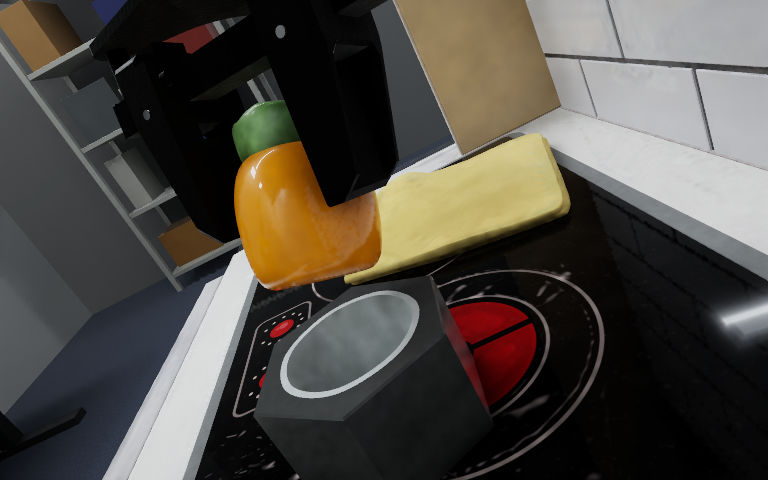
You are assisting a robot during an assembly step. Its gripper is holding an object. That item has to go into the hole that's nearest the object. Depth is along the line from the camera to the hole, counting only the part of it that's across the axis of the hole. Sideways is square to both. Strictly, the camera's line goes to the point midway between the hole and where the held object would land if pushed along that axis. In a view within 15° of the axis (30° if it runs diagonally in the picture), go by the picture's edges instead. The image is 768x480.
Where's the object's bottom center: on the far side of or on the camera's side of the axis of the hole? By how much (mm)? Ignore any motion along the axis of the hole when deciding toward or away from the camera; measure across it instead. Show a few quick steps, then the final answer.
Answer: Bottom at [321, 281], hole at [347, 339]
Gap along the axis ≈ 17.9 mm
Pushed straight in, it lands at [352, 332]
Its miss has a component of 3.7 px away from the camera
Scale that way ≈ 1.71 px/mm
Offset = 3.7 / 1.71 = 2.2 mm
So: far side, 2.2 mm
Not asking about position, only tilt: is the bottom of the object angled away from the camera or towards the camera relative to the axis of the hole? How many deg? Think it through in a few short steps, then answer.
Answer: If it were straight, the object would be seen about 68° from end-on
It's seen about 91° from end-on
Its back end leans 91 - 68 = 23° away from the camera, so its bottom points towards the camera
So: towards, 23 deg
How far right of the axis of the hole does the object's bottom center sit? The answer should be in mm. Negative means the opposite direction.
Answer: +2.0
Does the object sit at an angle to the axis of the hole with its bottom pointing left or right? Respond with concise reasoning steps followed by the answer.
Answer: Bottom at [321, 281]
30 mm back along its center line: [301, 173]
If it were straight, that would be at [263, 186]
The difference has a component of 40.7 px right
At about 3.85 px/mm, that's 40.7 / 3.85 = 10.6 mm
Its back end leans asin(10.6 / 30) = 21° that way, so its bottom points left
So: left
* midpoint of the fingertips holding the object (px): [302, 215]
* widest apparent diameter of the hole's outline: 143 px
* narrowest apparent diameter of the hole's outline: 69 px
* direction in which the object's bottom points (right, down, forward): [0.19, 0.98, -0.07]
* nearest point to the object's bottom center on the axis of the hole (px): [316, 288]
